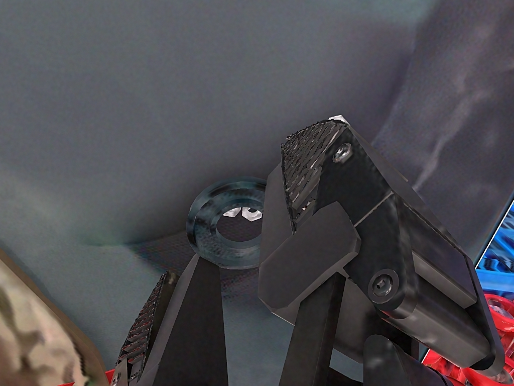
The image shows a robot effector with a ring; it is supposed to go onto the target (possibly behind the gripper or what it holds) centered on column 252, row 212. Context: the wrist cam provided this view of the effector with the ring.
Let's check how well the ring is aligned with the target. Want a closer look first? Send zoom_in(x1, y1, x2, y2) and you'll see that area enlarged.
zoom_in(140, 160, 310, 330)
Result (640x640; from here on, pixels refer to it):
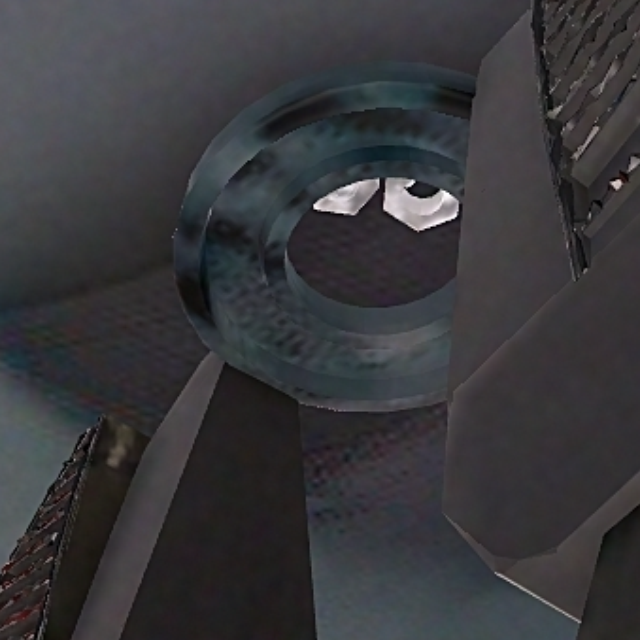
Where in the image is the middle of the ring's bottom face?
(381, 233)
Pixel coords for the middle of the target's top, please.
(421, 198)
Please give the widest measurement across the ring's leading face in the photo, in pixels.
401
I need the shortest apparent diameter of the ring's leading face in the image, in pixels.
318
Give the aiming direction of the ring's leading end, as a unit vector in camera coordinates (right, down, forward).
[-0.11, -0.54, 0.84]
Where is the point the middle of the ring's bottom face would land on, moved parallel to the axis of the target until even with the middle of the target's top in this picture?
(383, 213)
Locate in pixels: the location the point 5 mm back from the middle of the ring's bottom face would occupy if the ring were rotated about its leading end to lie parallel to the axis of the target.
(379, 256)
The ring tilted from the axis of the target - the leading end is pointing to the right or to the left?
Left
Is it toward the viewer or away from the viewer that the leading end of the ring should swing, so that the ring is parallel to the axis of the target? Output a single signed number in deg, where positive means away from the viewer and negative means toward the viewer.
6
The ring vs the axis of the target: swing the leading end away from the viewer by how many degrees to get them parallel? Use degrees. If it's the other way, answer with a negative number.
6
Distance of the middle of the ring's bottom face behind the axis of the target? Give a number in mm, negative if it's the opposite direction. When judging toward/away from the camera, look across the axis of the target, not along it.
2.4
